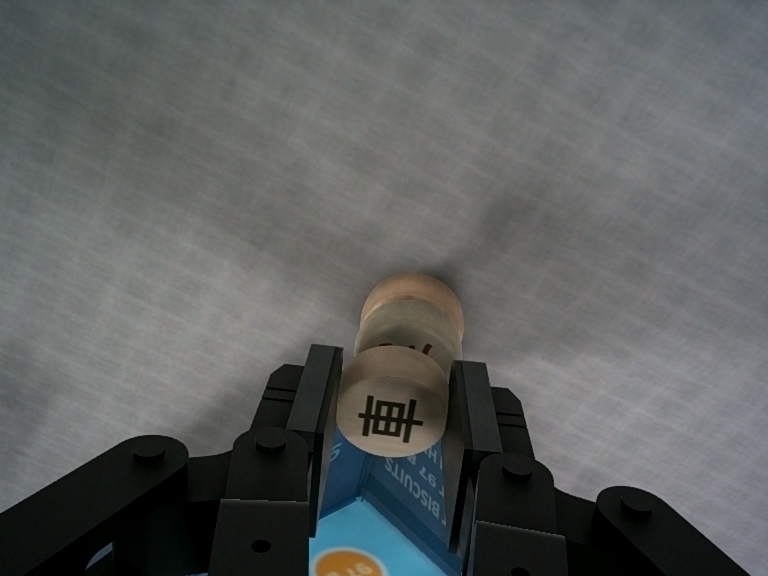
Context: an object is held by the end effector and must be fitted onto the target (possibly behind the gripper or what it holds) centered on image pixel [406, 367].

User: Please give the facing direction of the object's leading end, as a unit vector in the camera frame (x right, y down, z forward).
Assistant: [0.07, -0.58, 0.81]
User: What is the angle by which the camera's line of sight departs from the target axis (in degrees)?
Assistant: 38.8°
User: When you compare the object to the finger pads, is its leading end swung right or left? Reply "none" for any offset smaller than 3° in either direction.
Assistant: none
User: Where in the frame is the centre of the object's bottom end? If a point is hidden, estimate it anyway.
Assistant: [393, 385]
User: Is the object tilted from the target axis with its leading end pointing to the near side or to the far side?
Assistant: Near side
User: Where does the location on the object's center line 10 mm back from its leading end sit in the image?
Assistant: [391, 417]
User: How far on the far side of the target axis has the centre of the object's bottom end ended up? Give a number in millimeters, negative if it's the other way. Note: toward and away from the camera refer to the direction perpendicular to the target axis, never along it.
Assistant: -0.3
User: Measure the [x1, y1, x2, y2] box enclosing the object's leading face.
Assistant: [339, 343, 448, 425]
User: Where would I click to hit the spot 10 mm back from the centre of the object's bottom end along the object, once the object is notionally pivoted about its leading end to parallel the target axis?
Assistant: [389, 416]
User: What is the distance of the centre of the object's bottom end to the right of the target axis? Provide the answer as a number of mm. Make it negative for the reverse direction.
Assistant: -2.1
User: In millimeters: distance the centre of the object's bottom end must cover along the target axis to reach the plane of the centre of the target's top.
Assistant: 7.7 mm
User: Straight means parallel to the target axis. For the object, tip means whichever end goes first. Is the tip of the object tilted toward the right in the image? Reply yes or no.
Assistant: no
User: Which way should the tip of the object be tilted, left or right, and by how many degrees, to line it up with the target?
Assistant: Right, 2.5 degrees
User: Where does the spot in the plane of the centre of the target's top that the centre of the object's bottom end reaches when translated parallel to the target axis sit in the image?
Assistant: [397, 364]
